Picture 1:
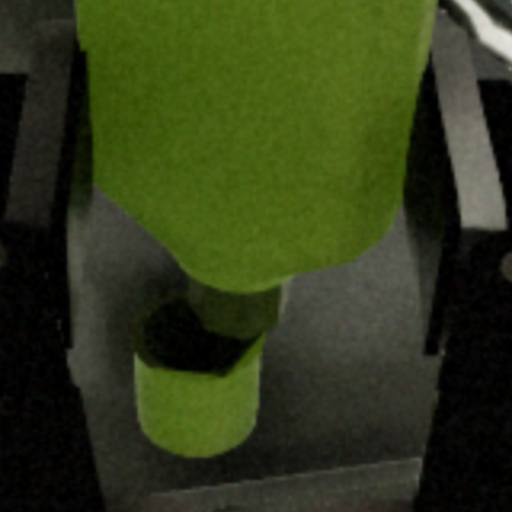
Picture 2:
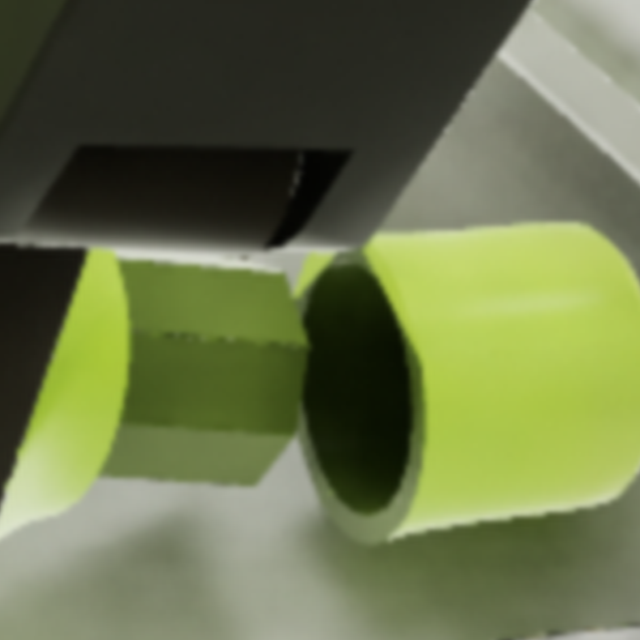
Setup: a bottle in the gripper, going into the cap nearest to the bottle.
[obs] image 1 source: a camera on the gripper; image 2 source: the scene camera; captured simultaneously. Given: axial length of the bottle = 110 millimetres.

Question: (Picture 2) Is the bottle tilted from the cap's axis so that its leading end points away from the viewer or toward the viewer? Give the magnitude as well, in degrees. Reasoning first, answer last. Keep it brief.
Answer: If it were straight, the bottle would be seen about 66° from end-on
It's seen about 60° from end-on
Its tail end leans 66 - 60 = 6° toward the viewer, so its leading end points away from the viewer
So: Away, 6°
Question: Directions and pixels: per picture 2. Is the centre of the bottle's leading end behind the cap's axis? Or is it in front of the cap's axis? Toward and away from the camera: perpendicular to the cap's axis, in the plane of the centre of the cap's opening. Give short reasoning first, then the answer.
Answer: Picture 2: leading end at (248, 372), cap at (355, 387)
Picture 1: leading end at (238, 298), cap at (197, 333)
Let g be the gap along the axis, d the offset away from picture 2's camera, and s the offset downward in picture 2
s ≈ -1.6 mm
In picture 2 it looks 6.6 mm out along the axis: 0.9 g + 0.43 d = 6.6
In picture 1 it looks 6.0 mm across the axis (right is positive): 0.78 d - 0.62 s = 6.0
Solving: g = 4.3 mm, d = 6.4 mm
So: Behind
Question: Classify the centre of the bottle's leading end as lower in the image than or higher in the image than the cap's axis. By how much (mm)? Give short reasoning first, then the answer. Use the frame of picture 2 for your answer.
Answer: Leading end at (248, 372), cap at (355, 387)
Gap along the axis ≈ 4.3 mm
Pushed straight in, it lands at (310, 366)
Its miss has a component of 25.8 px toward the top of the picture
Scale that way ≈ 15.9 px/mm
Offset = 25.8 / 15.9 = 1.6 mm
So: Higher, 1.6 mm
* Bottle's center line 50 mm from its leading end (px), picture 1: (249, 49)
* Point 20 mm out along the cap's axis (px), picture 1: (197, 226)
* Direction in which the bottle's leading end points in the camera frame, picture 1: [-0.01, 0.68, 0.73]
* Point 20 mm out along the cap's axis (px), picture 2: (60, 419)
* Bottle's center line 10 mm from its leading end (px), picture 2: (110, 362)
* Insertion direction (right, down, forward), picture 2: [0.90, -0.10, 0.42]
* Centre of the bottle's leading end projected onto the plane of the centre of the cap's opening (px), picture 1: (238, 320)
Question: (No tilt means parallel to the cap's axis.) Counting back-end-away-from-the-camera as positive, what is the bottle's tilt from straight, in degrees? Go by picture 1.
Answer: -11 degrees
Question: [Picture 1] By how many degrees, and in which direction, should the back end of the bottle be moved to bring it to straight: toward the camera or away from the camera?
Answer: 11°, away from the camera
